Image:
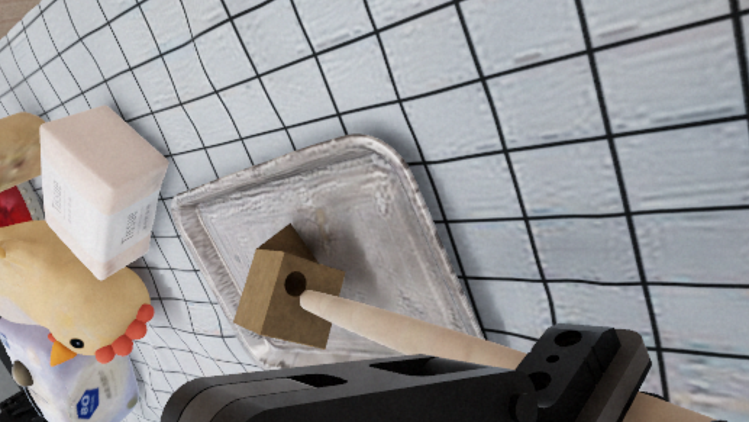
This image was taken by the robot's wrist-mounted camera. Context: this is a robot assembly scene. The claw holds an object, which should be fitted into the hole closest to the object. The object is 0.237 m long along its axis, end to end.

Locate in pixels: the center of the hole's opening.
(295, 283)
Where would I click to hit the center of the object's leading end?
(308, 299)
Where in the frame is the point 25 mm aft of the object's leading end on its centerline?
(325, 305)
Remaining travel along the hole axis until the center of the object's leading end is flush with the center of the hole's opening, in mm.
14.0 mm
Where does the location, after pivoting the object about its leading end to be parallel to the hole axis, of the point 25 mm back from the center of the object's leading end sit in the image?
(330, 305)
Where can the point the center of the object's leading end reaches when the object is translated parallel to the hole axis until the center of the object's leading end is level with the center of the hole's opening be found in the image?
(297, 296)
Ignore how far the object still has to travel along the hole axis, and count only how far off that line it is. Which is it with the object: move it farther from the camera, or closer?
Move it closer to the camera, 3.3 mm.
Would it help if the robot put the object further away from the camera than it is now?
No
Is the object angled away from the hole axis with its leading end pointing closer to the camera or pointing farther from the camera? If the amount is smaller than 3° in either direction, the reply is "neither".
Farther
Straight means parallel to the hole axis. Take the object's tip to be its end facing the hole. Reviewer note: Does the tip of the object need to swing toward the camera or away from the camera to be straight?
The tip needs to swing 6° toward the camera.
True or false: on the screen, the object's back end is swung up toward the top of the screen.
False
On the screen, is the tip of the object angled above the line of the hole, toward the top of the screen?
Yes
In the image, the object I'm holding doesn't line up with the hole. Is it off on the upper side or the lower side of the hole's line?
lower
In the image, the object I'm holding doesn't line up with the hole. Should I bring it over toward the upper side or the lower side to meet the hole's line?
upper
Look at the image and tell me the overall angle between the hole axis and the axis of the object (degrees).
7
